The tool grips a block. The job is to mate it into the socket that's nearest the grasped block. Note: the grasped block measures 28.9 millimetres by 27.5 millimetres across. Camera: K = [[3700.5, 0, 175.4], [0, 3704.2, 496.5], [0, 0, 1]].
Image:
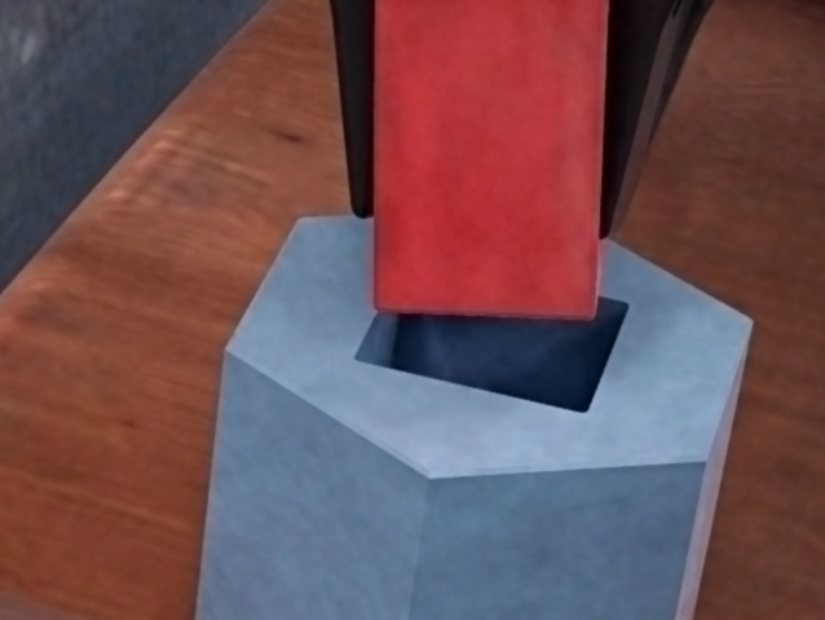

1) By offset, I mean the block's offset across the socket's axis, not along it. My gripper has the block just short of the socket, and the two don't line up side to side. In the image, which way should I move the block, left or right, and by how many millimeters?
Right, 1 mm
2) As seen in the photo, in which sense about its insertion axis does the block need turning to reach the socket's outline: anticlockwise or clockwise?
clockwise
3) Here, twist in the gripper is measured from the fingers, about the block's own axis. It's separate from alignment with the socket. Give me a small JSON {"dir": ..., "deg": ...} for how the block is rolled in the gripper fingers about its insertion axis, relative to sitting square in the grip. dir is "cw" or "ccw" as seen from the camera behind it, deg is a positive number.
{"dir": "ccw", "deg": 8}
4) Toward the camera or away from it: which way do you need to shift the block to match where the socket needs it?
Toward
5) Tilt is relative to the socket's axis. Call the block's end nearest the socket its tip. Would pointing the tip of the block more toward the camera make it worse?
Yes
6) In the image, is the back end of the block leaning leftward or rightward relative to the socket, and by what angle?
Leftward, 7°
